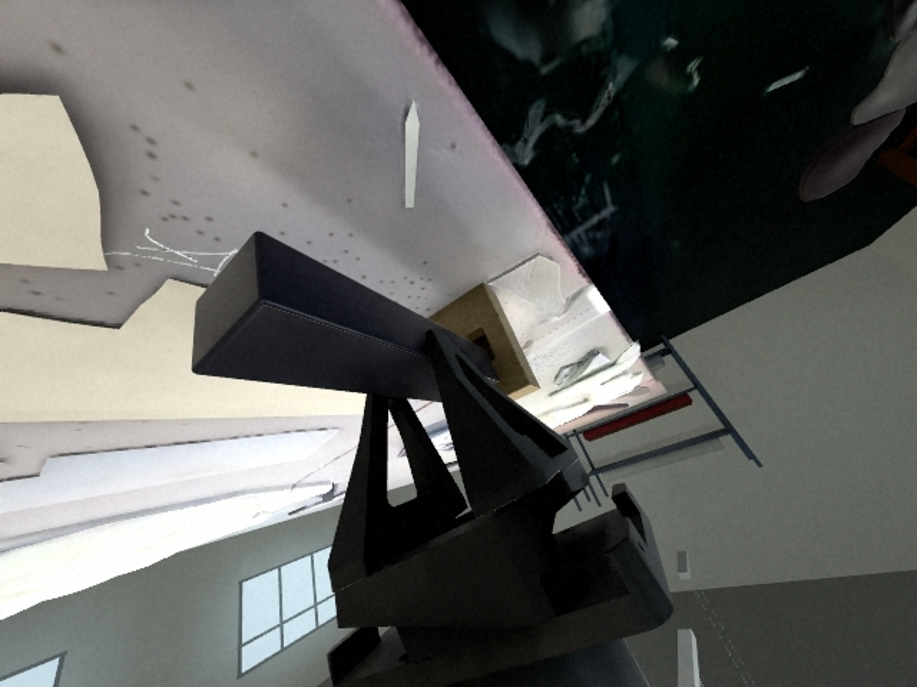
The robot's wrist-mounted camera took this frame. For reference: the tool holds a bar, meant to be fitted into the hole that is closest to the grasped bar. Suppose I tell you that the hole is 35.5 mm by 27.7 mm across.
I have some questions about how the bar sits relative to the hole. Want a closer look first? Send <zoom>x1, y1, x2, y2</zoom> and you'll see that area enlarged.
<zoom>270, 280, 560, 570</zoom>
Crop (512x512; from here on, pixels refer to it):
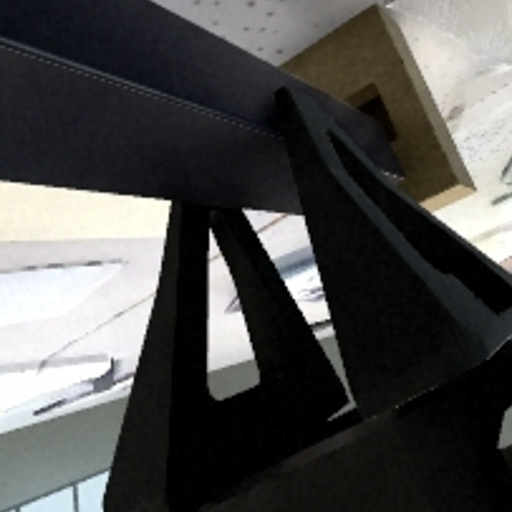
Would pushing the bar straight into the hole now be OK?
No. Roll the bar 4° clockwise, as seen from its rear end. Move the bar 14.6 mm up in the image and 13.2 mm away from the camera. Then push it straight in.
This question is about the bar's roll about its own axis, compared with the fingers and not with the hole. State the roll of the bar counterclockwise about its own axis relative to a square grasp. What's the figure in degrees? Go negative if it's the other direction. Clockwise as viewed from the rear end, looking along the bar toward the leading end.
-2
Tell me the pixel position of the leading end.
(357, 169)
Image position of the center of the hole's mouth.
(350, 128)
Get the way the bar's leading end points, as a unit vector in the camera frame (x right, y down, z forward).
[0.50, 0.24, 0.83]
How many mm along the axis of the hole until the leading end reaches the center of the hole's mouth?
6.2 mm
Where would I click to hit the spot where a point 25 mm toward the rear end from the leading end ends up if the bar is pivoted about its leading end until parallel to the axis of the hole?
(324, 159)
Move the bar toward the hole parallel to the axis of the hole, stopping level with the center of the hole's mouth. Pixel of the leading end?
(364, 172)
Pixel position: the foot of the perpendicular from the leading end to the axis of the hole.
(343, 125)
